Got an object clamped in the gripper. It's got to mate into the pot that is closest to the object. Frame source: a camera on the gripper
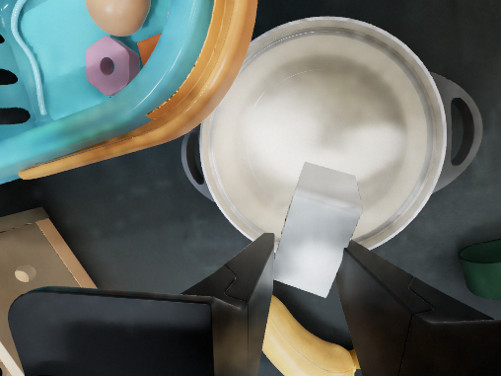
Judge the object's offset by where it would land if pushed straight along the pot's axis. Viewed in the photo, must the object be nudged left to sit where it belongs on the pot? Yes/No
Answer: Yes
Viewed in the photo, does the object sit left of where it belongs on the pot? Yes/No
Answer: No
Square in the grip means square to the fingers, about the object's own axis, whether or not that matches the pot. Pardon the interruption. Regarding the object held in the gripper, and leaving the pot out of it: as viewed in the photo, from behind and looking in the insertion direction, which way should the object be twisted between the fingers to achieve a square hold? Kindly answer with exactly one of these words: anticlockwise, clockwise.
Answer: anticlockwise
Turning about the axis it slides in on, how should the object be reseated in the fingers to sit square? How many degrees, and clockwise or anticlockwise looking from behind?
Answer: 12 degrees anticlockwise
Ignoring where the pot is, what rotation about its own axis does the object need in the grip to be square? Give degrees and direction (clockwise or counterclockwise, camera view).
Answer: 12° counterclockwise
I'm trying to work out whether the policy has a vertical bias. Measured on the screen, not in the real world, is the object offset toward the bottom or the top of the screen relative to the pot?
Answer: Bottom
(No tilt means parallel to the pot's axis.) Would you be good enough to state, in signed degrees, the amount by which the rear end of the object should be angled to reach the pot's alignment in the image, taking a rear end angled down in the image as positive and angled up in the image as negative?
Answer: -9°
